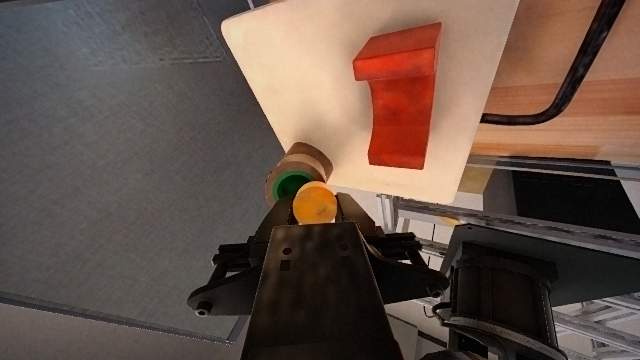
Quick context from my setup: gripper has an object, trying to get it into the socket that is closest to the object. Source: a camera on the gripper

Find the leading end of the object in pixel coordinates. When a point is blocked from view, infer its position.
[315, 198]
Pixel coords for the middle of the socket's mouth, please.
[296, 191]
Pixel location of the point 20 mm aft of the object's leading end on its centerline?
[315, 205]
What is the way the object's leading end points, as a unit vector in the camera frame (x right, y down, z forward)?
[-0.03, -0.12, 0.99]
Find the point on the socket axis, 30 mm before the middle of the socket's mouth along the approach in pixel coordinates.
[290, 209]
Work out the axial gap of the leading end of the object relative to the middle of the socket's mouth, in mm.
5.3 mm
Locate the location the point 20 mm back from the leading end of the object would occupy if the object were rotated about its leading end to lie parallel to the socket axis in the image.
[314, 211]
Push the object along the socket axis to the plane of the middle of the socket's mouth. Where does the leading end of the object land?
[315, 195]
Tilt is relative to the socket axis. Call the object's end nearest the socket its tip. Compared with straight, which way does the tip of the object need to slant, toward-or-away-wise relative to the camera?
Toward the camera
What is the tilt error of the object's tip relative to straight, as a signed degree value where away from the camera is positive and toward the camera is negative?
+10°
